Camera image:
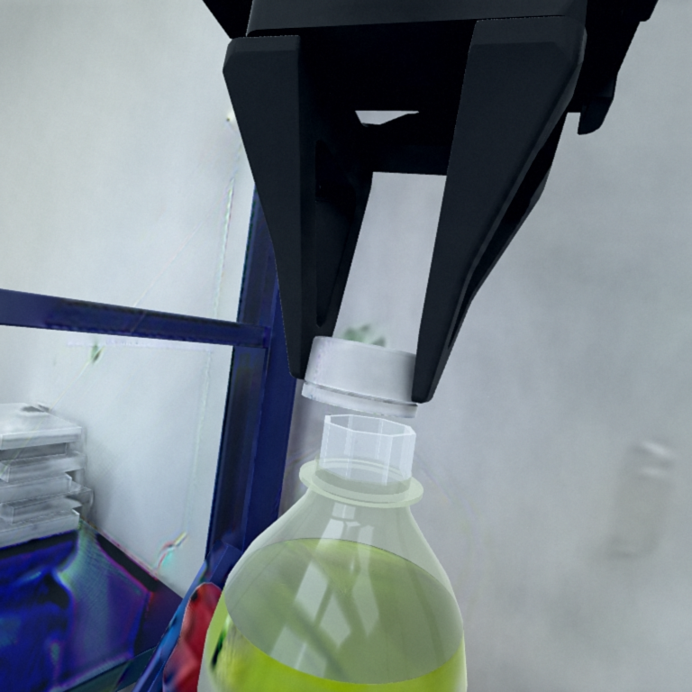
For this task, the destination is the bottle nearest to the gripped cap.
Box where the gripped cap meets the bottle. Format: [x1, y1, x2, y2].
[250, 280, 430, 460]
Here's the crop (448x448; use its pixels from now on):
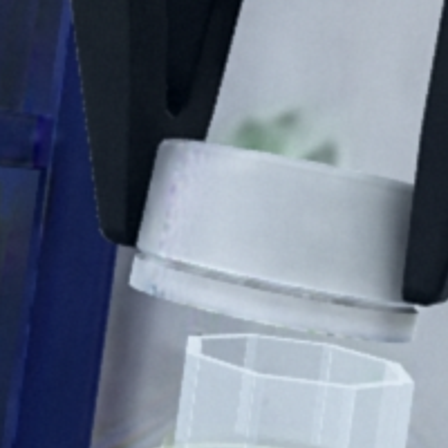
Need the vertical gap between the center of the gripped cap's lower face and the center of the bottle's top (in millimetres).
4.0
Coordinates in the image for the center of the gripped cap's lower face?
(270, 309)
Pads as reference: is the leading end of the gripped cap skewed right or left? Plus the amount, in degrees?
1.0 degrees left
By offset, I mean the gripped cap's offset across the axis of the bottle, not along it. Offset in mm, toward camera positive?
-4.1 mm
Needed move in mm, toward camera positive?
4.1 mm
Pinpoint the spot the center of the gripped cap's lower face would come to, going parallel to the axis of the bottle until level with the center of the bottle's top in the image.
(265, 346)
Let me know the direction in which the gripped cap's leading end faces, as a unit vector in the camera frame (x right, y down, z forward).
[-0.19, 0.98, -0.03]
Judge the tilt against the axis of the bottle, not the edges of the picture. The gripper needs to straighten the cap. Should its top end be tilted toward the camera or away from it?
toward
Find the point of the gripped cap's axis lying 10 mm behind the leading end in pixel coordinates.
(288, 218)
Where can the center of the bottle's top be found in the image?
(296, 358)
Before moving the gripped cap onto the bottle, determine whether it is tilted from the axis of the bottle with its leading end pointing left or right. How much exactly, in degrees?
3.4 degrees left
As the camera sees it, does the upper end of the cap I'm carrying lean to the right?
Yes
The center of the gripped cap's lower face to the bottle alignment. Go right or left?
Right
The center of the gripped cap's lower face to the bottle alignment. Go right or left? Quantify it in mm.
3.3 mm right
